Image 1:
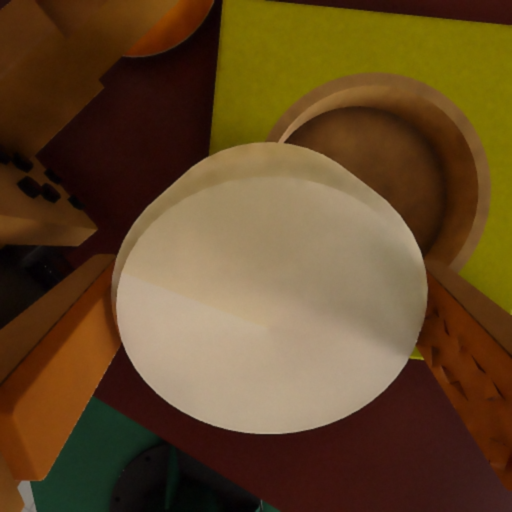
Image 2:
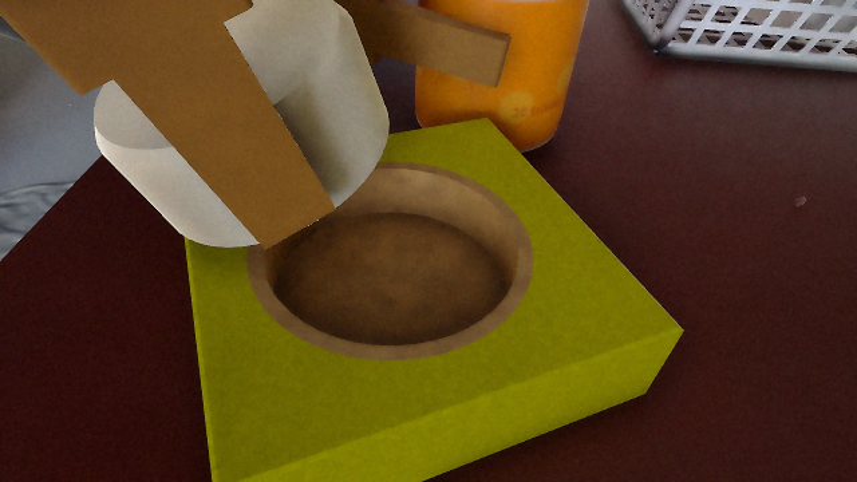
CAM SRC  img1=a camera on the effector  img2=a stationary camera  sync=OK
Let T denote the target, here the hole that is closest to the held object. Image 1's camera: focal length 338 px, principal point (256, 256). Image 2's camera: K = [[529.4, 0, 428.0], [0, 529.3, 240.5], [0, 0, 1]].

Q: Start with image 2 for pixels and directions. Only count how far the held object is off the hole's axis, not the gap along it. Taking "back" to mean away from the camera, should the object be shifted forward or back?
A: forward
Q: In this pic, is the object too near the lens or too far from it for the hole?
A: Too far
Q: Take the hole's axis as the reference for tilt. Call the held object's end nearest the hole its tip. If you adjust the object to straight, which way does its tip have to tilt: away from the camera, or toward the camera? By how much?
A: Toward the camera, 5.9 degrees
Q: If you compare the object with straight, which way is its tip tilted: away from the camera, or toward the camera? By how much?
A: Away from the camera, 5.9 degrees
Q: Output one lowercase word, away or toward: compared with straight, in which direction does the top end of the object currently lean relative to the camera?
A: toward
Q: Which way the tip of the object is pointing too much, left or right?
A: It points too much to the right.
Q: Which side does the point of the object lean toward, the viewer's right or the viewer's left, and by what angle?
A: The viewer's right, 17.9°
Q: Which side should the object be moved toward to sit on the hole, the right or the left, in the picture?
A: right
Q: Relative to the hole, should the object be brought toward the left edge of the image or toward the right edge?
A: It should be brought toward the right edge.
